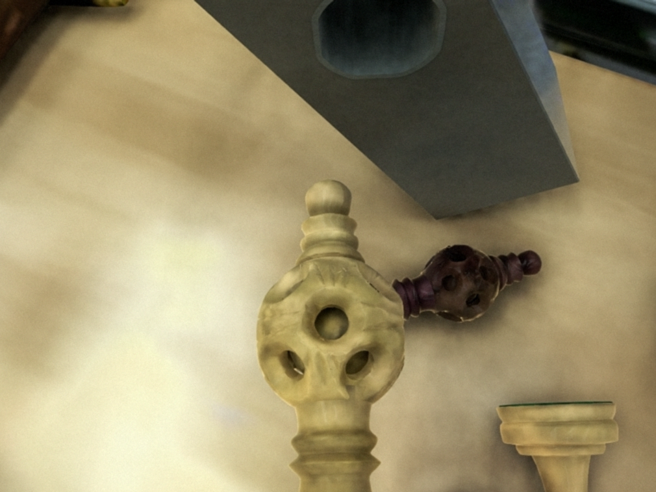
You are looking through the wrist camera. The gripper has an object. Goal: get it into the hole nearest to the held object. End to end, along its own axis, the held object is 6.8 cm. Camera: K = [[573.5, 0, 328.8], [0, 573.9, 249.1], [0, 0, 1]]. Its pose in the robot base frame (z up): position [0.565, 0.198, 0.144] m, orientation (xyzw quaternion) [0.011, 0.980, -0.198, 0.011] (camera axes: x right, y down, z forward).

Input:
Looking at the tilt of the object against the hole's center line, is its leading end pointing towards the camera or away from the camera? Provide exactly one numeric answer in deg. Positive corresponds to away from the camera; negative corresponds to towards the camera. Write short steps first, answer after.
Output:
If it were straight, the object would be seen about 61° from end-on
It's seen about 61° from end-on
Its back end leans 61 - 61 = 0°
=> 0
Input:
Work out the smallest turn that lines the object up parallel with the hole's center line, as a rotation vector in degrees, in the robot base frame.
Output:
[0, 0, -1]
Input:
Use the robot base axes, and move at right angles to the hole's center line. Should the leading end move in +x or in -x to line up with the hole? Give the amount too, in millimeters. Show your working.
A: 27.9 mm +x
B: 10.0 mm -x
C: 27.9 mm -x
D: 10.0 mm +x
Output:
Move right ≈ 9.9 mm, along [-1.00, 0.00, 0.04]
Move away from the camera ≈ 2.7 mm, along [-0.04, 0.00, -1.00]
x: 9.9 × -1.0 + 2.7 × -0.04 = -10.0 mm
=> B
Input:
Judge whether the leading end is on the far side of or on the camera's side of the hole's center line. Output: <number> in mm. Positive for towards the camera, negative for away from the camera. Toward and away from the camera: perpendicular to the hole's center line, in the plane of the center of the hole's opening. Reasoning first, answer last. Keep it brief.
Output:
Leading end at x=328, y=183, hole at x=378, y=34
Gap along the axis ≈ 33.0 mm
Pushed straight in, it lands at x=325, y=27
Its miss has a component of 10.7 px towards the camera
Scale that way ≈ 3.94 px/mm
Offset = 10.7 / 3.94 = 2.7 mm
=> +2.7
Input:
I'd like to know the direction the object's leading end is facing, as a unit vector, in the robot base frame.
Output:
[0.01, -1.00, 0.00]
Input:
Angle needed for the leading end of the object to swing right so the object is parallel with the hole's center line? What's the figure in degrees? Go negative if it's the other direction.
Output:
+1
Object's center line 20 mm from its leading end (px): x=332, y=300
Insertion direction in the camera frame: [-0.02, -0.92, 0.39]
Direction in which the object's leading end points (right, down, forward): [-0.03, -0.92, 0.39]
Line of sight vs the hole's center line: 47°
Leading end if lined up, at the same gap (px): x=388, y=188
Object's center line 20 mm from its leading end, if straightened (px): x=330, y=300
